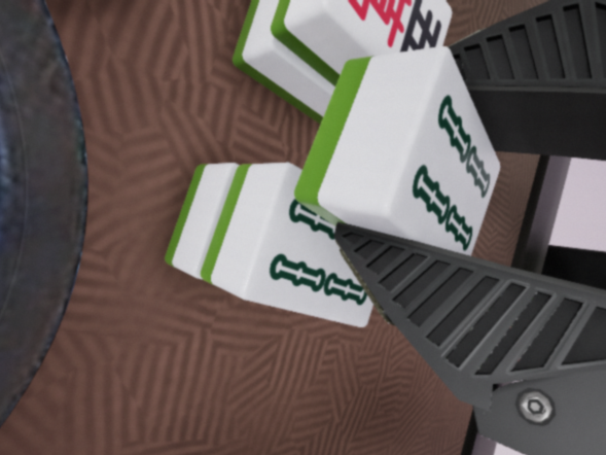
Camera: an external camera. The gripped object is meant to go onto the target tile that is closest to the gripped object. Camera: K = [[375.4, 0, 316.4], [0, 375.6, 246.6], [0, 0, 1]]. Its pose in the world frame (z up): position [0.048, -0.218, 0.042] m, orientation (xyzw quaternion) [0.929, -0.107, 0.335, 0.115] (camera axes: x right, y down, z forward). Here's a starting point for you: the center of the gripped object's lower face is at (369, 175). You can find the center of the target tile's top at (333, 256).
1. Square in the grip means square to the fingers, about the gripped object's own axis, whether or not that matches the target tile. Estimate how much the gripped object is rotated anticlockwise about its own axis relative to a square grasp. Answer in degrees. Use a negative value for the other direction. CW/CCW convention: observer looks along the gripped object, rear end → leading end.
+1
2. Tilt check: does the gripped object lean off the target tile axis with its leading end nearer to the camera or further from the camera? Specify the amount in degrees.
8° nearer
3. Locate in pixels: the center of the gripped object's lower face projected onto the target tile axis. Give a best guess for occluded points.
(346, 259)
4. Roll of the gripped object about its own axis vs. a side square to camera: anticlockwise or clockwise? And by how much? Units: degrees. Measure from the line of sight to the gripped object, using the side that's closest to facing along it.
23° clockwise
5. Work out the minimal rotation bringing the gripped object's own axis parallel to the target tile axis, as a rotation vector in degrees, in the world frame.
[-6, -6, 0]
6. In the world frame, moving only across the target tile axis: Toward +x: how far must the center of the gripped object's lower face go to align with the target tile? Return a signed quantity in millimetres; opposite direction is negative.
-12
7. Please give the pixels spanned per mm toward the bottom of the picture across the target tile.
3.5
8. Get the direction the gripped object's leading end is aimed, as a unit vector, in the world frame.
[-0.11, 0.10, -0.99]
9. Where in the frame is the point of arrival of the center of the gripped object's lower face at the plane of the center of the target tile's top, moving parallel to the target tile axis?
(355, 175)
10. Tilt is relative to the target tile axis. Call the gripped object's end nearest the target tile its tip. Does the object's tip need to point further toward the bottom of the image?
Yes
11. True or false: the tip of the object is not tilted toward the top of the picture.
False
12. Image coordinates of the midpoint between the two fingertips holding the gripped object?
(381, 177)
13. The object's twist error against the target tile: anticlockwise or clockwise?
The twist error is clockwise.
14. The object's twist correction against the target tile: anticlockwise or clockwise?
The twist correction is anticlockwise.
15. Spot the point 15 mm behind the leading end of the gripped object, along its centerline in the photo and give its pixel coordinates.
(419, 179)
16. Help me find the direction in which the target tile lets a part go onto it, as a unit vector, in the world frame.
[0.00, 0.00, -1.00]
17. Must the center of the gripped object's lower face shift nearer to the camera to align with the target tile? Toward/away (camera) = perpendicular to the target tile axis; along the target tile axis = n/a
yes
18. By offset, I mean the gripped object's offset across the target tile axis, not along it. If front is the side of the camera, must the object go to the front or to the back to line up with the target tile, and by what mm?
To the front, 5 mm.
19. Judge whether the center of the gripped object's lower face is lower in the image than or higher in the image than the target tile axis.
higher
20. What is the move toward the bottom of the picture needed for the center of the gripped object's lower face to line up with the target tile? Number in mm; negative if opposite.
+23
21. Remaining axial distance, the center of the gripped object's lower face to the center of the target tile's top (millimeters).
5 mm
